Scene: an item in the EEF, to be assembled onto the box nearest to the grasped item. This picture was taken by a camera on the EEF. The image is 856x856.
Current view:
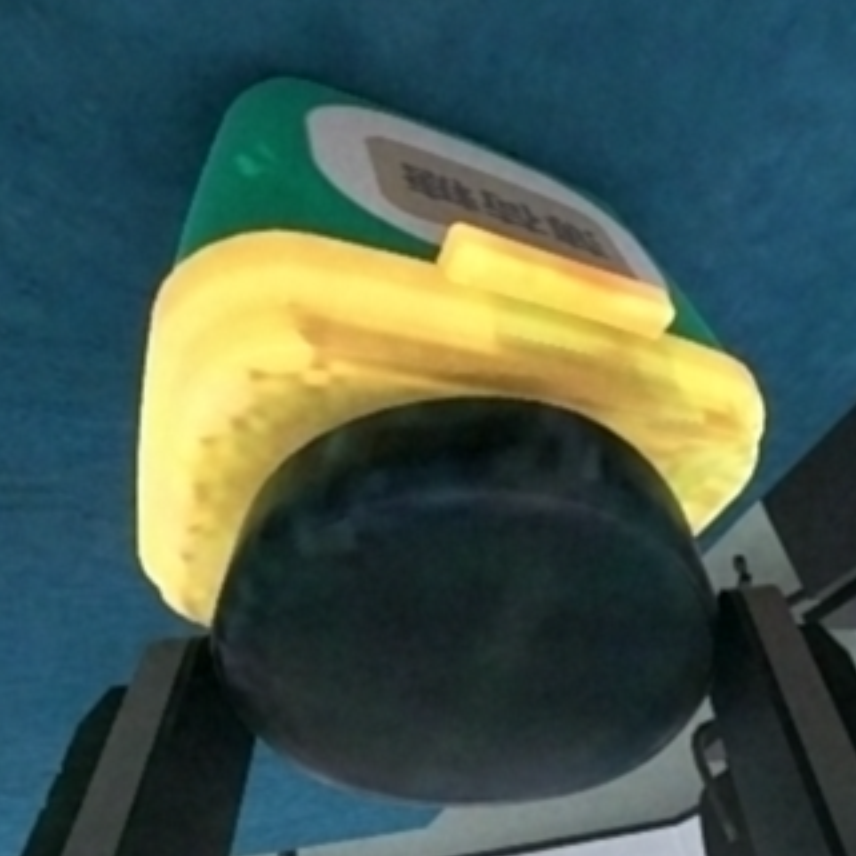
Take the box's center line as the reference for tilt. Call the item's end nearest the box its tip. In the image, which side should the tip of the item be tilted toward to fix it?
Left
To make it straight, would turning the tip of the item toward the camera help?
Yes
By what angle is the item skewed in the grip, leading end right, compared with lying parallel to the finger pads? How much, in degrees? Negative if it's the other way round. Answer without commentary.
-0.1
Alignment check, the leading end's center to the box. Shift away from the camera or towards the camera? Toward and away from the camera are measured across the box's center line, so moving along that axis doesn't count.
Away
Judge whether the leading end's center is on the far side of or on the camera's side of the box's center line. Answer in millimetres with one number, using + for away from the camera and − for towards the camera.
-3
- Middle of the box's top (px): [470, 540]
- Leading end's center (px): [480, 604]
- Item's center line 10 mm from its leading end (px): [482, 659]
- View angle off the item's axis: 47.2°
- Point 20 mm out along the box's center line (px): [494, 655]
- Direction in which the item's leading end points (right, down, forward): [-0.10, -0.68, 0.73]
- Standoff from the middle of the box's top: 13 mm
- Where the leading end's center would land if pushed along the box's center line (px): [465, 529]
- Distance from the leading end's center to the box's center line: 3 mm
